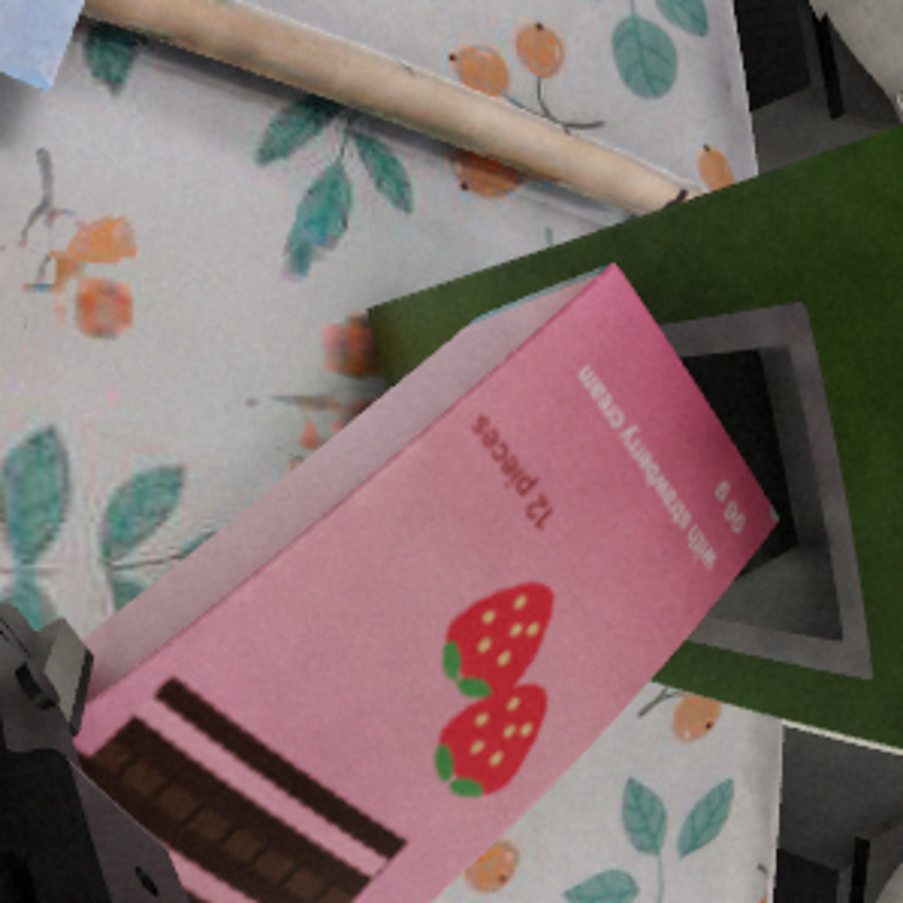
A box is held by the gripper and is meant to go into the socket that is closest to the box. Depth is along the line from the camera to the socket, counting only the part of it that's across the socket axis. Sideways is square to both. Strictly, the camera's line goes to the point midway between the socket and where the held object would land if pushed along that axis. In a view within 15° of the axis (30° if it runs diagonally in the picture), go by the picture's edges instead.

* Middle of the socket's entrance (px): (728, 495)
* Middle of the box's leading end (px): (622, 409)
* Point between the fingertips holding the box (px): (145, 833)
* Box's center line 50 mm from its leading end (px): (418, 603)
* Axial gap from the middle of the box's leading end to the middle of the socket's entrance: 15.5 mm
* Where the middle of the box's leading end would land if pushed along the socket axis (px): (687, 386)
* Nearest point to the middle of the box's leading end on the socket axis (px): (665, 524)
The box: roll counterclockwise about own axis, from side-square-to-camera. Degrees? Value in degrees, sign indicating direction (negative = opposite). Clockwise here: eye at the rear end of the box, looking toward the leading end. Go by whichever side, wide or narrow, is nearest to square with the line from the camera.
-20
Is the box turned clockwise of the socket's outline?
No.
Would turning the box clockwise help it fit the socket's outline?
Yes.
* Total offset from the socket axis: 21.3 mm
